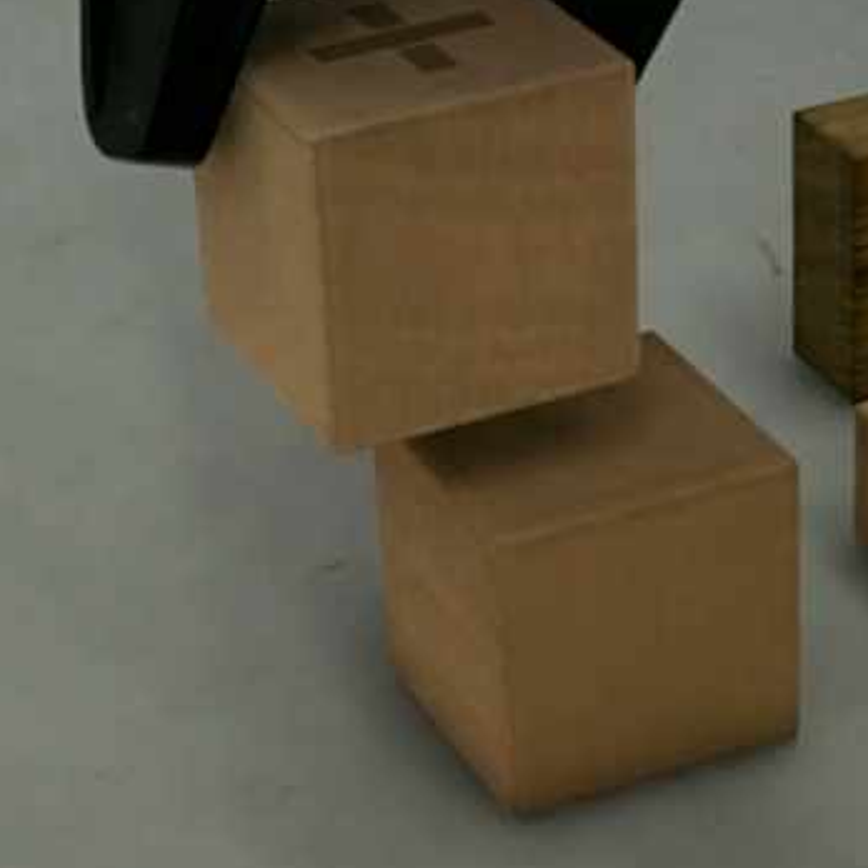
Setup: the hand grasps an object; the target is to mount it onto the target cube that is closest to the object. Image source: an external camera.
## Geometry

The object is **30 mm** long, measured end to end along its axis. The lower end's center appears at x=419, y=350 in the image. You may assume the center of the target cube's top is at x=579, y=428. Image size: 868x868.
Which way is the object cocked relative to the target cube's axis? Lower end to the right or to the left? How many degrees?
left, 1°
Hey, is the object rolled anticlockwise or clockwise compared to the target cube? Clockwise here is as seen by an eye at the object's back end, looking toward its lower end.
anticlockwise
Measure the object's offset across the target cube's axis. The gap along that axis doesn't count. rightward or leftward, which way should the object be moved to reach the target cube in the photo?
rightward
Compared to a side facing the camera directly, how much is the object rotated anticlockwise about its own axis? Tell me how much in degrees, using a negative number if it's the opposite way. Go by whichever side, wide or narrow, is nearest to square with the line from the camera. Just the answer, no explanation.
23
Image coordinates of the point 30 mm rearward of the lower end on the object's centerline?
x=401, y=37
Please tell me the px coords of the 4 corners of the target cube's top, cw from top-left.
x=363, y=397, x=655, y=324, x=805, y=459, x=495, y=543
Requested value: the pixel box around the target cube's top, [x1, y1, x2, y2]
[363, 324, 805, 543]
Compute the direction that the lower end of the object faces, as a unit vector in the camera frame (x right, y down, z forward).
[0.04, 0.83, 0.55]
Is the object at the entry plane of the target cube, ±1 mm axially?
no
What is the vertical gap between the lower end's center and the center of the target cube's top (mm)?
8.7 mm
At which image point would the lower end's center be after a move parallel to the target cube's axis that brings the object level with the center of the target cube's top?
x=425, y=435
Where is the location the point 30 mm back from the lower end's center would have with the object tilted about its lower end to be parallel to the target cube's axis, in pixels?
x=397, y=36
